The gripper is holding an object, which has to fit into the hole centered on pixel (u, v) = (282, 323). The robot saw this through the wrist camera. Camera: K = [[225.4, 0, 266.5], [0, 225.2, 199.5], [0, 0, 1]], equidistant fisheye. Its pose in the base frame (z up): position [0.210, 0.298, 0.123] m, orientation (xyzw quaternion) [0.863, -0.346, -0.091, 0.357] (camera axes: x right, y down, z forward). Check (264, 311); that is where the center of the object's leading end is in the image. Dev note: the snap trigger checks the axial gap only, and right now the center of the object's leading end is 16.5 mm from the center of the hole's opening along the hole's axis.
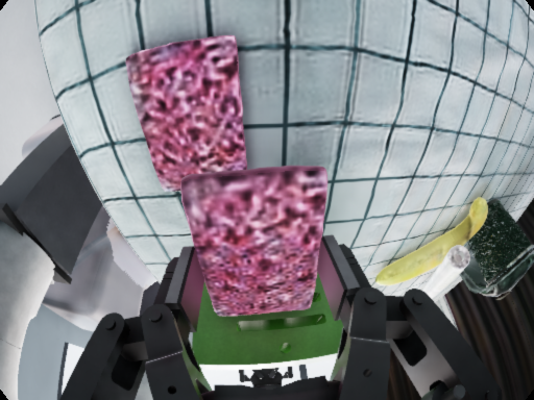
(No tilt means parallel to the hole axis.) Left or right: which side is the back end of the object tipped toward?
Left
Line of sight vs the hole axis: 17 deg
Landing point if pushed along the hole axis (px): (263, 319)
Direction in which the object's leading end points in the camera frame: [0.03, 0.89, 0.46]

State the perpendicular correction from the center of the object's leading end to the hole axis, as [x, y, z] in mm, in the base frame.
[9.2, -8.9, 4.6]
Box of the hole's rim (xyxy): [236, 314, 325, 331]

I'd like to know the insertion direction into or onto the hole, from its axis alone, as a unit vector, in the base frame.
[-0.70, -0.72, 0.00]

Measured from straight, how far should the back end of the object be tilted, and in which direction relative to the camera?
14°, toward the camera

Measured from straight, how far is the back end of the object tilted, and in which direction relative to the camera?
14°, away from the camera

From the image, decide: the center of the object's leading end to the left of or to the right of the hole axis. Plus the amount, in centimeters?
Left, 1.36 cm

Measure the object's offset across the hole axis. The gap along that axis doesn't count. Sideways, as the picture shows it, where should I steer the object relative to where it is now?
Further right
